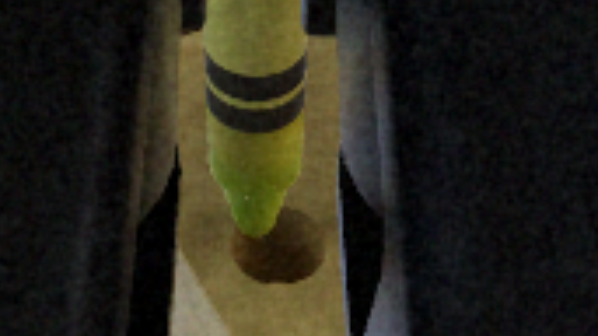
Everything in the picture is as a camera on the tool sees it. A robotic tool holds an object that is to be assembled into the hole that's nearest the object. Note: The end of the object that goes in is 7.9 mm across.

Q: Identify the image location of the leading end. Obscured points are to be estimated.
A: [255, 228]

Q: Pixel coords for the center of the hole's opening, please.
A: [278, 245]

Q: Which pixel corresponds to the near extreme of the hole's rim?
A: [278, 285]

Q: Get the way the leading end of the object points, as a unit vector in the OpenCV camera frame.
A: [0.00, 0.71, 0.70]

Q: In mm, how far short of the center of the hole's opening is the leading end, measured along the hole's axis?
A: 2.3 mm

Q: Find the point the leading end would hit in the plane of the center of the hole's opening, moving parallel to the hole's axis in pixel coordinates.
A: [255, 244]

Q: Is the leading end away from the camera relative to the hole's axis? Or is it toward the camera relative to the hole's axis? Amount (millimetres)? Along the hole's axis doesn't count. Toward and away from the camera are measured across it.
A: 0.1 mm away

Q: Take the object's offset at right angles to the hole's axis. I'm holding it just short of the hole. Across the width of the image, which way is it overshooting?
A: To the left.

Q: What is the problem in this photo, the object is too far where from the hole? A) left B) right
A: A

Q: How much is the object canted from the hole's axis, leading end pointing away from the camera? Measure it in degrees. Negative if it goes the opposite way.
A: 1

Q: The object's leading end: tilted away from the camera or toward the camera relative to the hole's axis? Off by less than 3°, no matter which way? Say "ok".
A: ok
